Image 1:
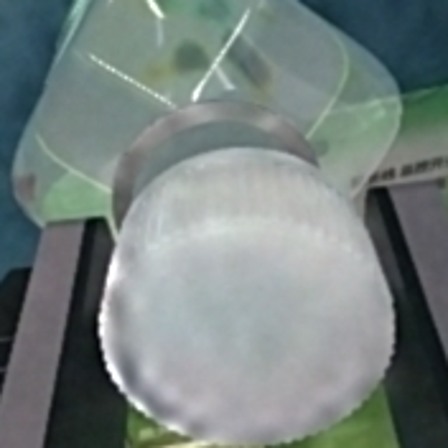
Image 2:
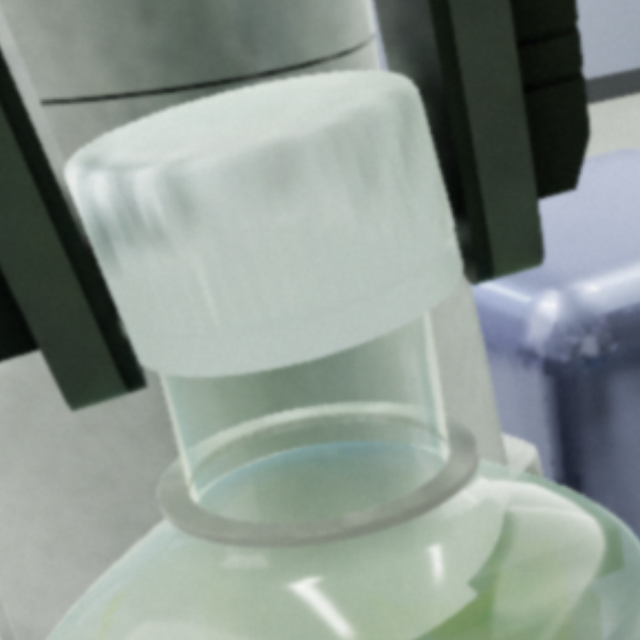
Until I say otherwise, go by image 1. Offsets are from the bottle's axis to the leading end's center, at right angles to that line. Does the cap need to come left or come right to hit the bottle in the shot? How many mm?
Left, 0.8 mm
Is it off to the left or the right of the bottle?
right
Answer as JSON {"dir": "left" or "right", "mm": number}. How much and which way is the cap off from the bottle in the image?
{"dir": "right", "mm": 0.8}
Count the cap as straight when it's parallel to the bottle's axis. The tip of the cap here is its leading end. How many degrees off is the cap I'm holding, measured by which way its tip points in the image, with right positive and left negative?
7°
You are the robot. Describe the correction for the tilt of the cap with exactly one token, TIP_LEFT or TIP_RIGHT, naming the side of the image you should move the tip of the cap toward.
TIP_LEFT
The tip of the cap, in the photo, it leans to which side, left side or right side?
right
